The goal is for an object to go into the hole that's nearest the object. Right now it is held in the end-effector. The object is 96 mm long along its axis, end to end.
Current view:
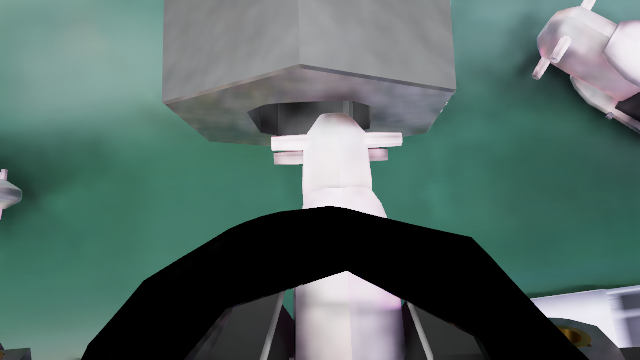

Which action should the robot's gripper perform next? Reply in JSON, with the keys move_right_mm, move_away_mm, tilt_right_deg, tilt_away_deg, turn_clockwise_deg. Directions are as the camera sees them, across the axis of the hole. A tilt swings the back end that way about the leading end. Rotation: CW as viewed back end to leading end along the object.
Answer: {"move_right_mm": -5.0, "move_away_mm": 7.3, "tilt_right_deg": -1, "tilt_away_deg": 0, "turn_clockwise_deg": 0}
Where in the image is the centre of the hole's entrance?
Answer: (312, 120)
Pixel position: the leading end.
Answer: (332, 120)
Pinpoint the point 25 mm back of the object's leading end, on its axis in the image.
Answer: (337, 219)
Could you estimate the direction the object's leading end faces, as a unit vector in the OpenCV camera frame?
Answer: [-0.05, -0.99, 0.15]
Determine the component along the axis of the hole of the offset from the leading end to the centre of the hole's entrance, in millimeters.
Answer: 2.1
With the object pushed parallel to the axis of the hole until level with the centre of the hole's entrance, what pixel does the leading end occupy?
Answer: (331, 112)
